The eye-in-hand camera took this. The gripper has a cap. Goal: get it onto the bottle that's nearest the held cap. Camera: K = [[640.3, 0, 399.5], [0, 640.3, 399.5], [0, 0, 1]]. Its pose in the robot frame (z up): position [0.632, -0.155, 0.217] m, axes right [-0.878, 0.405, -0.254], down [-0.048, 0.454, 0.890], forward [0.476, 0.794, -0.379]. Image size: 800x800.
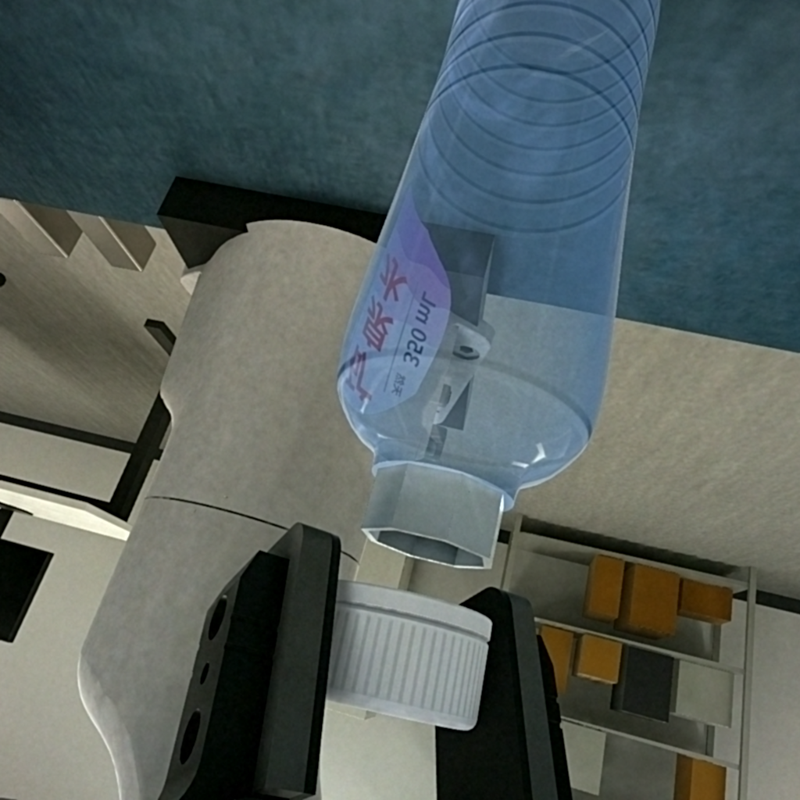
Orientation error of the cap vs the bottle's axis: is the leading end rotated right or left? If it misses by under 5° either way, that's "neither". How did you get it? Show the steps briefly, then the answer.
Leading end at (397, 602)
10 mm back along its center line: (385, 663)
If it were straight, that would be at (381, 663)
The difference has a component of 3.2 px right
At about 6.0 px/mm, that's 3.2 / 6.0 = 0.5 mm
Its tail end leans asin(0.5 / 10) = 3° that way, so its leading end points left
=> neither
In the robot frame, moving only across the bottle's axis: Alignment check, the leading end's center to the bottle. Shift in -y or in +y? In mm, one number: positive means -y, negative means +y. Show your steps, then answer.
Move right ≈ 3.0 mm, along [-0.90, 0.43, 0.00]
Move away from the camera ≈ 13.3 mm, along [0.43, 0.90, 0.00]
y: 3.0 × 0.43 + 13.3 × 0.9 = 13.3 mm
=> -13.3
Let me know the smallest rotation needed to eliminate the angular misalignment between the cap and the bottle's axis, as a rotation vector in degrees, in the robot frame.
[0, 3, 0]
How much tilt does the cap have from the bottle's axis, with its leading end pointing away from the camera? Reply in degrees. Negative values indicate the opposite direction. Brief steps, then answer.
If it were straight, the cap would be seen about 85° from end-on
It's seen about 83° from end-on
Its tail end leans 85 - 83 = 2° towards the camera, so its leading end points away from the camera
=> 2
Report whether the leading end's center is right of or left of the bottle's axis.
Left
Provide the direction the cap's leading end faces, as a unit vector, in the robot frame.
[0.06, 0.00, -1.00]
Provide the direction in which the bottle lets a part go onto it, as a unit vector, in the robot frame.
[0.00, 0.00, -1.00]
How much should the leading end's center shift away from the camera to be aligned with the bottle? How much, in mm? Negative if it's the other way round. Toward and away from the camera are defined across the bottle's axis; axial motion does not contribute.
13.3
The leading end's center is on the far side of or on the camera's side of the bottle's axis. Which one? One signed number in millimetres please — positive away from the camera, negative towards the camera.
-13.3
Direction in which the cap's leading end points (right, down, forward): [0.20, -0.89, 0.41]
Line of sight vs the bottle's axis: 80°
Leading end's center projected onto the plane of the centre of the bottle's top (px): (415, 532)
